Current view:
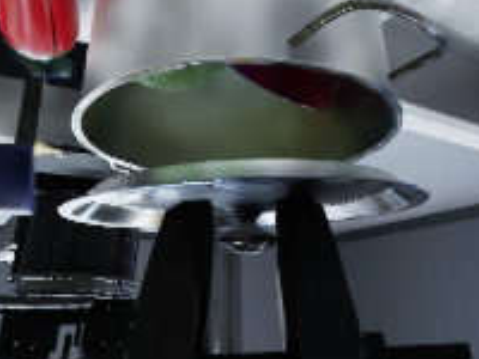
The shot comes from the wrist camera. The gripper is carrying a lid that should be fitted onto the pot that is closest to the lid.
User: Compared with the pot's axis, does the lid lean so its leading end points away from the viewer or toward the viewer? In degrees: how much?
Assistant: toward, 4 degrees
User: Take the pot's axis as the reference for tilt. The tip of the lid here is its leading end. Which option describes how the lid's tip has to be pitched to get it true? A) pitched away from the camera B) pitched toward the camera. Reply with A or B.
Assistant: A
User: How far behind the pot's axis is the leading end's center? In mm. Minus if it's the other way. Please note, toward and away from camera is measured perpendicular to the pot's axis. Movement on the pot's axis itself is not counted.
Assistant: 0.3
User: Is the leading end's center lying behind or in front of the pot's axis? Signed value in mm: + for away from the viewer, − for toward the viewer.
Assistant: 0.3
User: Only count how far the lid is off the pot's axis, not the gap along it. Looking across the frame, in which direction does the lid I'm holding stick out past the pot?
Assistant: To the right.
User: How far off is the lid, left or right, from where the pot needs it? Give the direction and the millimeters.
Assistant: 1.5 mm right
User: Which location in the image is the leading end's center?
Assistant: (246, 192)
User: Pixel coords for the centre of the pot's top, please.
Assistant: (240, 140)
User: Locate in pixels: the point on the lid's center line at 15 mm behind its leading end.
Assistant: (248, 247)
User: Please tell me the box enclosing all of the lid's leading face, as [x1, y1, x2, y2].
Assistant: [88, 157, 401, 211]
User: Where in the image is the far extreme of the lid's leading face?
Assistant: (246, 211)
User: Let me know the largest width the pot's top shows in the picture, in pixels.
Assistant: 332 px
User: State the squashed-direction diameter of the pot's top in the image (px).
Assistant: 120 px
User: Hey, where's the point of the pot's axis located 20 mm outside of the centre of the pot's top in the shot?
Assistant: (241, 207)
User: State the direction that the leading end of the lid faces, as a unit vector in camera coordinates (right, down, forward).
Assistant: [-0.04, -0.95, 0.30]
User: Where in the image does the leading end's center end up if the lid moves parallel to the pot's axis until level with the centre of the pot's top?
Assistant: (245, 140)
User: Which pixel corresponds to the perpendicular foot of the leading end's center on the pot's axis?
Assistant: (241, 192)
